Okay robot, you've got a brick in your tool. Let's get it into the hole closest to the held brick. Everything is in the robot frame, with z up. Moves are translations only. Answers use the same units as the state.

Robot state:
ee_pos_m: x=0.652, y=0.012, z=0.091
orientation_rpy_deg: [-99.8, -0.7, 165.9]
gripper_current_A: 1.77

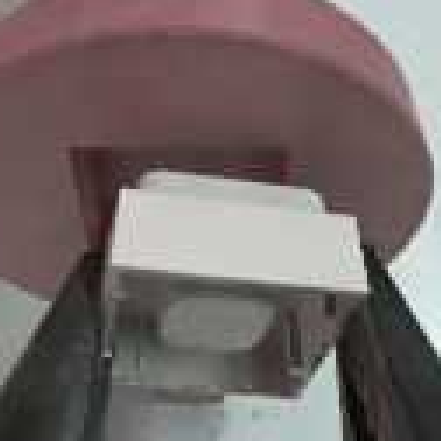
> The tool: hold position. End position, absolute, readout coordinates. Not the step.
x=0.652, y=0.012, z=0.091

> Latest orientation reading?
[-99.8, -0.7, 165.9]
